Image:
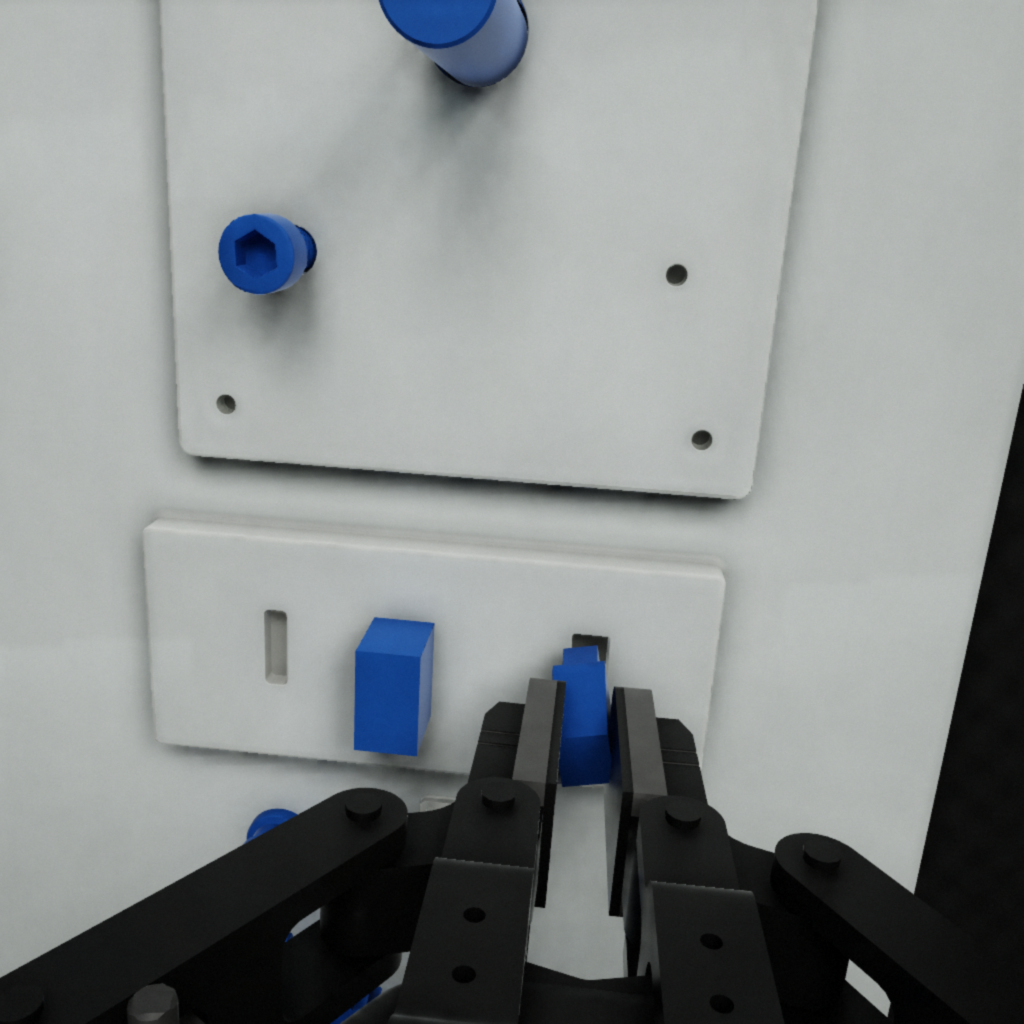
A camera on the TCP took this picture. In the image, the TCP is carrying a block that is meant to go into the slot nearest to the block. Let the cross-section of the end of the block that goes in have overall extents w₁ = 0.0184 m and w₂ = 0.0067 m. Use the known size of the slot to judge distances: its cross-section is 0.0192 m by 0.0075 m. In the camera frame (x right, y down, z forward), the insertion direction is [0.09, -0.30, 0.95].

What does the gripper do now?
Twist the block 10° clockwise, as seen from its rear end. Then guide it straight in.

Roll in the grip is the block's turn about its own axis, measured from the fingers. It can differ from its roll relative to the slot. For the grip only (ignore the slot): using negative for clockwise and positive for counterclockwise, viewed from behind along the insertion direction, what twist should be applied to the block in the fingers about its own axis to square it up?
-12°

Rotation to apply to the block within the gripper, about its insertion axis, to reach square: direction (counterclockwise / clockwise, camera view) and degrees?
clockwise, 12°

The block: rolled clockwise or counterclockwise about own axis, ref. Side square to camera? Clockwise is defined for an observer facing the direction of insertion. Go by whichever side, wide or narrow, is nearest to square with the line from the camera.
Counterclockwise

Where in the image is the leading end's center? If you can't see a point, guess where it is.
(586, 688)

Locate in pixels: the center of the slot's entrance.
(587, 679)

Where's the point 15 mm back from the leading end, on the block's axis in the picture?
(585, 728)

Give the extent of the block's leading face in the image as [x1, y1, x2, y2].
[563, 645, 608, 730]

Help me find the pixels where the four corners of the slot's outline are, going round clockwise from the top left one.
(571, 634), (609, 637), (603, 723), (566, 720)

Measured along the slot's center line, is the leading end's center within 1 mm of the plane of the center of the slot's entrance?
No

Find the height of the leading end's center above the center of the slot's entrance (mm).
3.7

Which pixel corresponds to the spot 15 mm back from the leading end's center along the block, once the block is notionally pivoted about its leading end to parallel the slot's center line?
(584, 726)

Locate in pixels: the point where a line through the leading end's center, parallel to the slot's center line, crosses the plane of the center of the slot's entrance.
(586, 680)

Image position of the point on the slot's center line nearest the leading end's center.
(587, 688)

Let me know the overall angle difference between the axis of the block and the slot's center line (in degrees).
2
